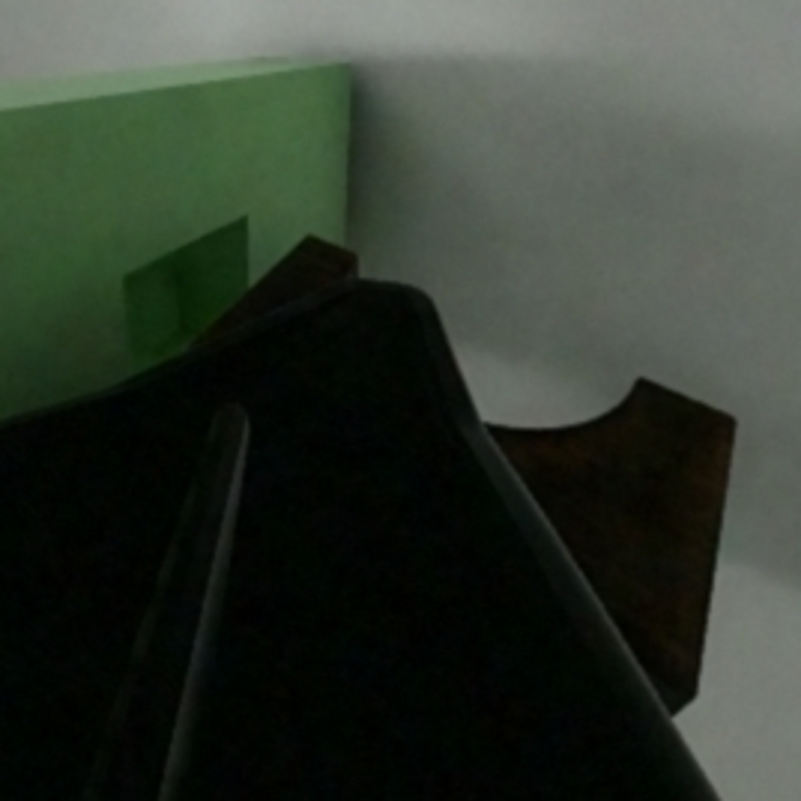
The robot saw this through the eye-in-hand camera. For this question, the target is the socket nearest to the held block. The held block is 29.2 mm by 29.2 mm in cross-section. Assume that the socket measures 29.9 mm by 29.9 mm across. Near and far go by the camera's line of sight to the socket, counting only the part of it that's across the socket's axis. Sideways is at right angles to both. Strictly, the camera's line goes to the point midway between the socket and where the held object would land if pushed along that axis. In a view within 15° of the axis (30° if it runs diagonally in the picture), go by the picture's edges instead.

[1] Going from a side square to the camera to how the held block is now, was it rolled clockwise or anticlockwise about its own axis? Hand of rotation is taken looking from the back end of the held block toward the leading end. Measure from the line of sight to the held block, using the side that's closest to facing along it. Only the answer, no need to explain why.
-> clockwise
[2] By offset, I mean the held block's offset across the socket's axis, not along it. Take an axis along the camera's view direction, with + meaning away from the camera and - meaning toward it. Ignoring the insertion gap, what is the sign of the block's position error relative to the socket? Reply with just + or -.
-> +
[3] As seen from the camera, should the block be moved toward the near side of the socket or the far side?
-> near
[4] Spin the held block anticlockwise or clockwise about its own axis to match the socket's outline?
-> clockwise
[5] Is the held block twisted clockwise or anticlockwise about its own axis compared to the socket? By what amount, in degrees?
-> anticlockwise, 18°
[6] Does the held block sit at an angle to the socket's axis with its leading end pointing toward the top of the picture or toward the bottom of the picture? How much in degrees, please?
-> up, 9°
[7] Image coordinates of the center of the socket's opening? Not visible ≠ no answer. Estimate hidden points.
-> (197, 322)
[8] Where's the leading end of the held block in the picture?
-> (261, 347)
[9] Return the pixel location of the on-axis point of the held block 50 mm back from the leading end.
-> (585, 541)
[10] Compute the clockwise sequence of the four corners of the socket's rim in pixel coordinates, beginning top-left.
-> (121, 275), (248, 213), (250, 355), (137, 451)
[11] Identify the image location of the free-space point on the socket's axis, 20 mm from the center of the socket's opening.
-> (299, 359)
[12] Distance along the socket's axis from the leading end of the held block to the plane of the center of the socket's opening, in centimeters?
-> 1.12 cm
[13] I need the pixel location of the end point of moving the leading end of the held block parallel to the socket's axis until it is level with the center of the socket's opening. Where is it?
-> (208, 328)
